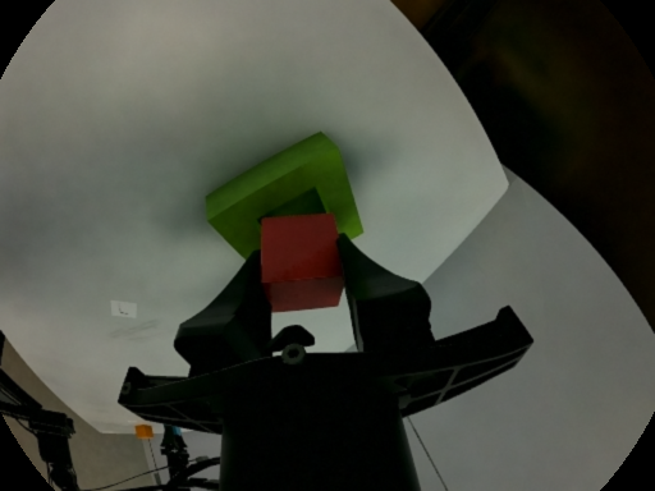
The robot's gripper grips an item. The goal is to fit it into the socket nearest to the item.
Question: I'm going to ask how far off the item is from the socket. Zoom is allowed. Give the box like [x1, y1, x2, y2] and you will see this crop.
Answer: [220, 160, 420, 360]
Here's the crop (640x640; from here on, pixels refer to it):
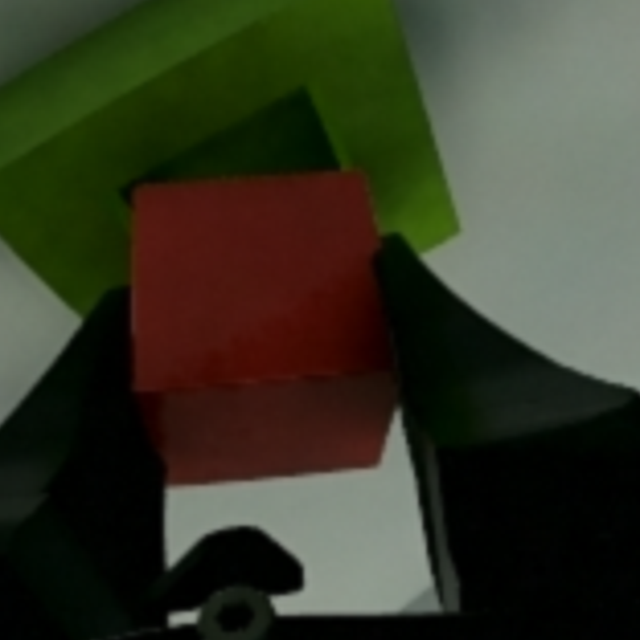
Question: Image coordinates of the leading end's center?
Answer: (250, 245)
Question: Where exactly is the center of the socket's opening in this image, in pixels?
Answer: (250, 212)
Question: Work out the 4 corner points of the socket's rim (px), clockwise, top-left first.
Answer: (98, 199), (315, 79), (377, 224), (200, 322)
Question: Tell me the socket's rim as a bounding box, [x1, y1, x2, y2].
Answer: [98, 79, 377, 322]
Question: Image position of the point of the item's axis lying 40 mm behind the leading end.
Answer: (272, 437)
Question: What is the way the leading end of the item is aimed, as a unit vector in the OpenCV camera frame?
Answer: [-0.15, -0.81, 0.57]
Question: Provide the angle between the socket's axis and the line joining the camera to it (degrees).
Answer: 46°
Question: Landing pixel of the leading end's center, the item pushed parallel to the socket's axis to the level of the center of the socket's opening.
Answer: (235, 213)
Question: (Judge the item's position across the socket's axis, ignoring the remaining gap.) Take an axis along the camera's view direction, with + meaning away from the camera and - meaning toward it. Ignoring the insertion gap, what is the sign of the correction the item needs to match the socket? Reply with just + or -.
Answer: +
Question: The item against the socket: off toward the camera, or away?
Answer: toward the camera
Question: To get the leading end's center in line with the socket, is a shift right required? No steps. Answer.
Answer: yes
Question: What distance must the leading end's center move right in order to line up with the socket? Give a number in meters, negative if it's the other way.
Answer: 0.003
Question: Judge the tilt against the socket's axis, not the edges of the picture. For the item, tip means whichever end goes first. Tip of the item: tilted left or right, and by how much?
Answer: Right by 16°
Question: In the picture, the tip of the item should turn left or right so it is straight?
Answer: left
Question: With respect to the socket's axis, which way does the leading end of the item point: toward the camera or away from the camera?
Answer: toward
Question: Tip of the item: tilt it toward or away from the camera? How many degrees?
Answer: Away, 3°
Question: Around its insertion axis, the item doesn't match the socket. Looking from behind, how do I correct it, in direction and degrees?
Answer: Counter-clockwise by 20°
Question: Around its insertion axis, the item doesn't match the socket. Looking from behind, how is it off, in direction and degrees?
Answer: Clockwise by 20°
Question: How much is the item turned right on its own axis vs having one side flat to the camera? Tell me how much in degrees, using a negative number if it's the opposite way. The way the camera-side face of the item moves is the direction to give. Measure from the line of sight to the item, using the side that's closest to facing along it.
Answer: 2
